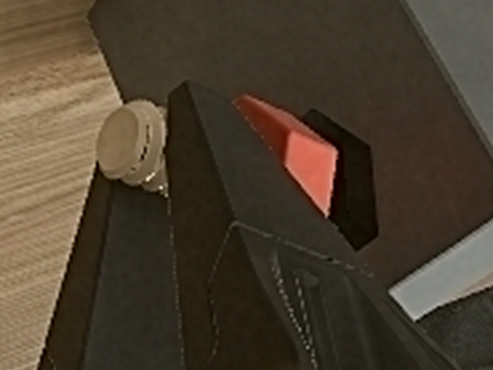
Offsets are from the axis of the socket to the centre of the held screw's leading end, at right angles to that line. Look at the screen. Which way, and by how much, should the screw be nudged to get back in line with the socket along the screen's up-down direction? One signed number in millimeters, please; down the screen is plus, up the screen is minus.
+1 mm
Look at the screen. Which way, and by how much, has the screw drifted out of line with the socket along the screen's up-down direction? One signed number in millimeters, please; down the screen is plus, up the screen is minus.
-1 mm
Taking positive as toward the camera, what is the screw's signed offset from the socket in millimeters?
+7 mm
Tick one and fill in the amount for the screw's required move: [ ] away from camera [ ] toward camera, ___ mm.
Away from camera, 7 mm
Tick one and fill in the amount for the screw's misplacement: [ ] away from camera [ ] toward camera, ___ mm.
Toward camera, 7 mm
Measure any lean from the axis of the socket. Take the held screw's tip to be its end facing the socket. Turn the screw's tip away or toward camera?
toward
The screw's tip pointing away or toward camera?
away
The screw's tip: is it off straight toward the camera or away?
Away, by 8.0°.
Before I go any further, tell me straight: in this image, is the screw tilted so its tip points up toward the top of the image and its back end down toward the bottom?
No
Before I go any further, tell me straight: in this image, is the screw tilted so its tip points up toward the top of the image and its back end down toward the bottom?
No
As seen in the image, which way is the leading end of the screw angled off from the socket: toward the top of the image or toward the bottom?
bottom
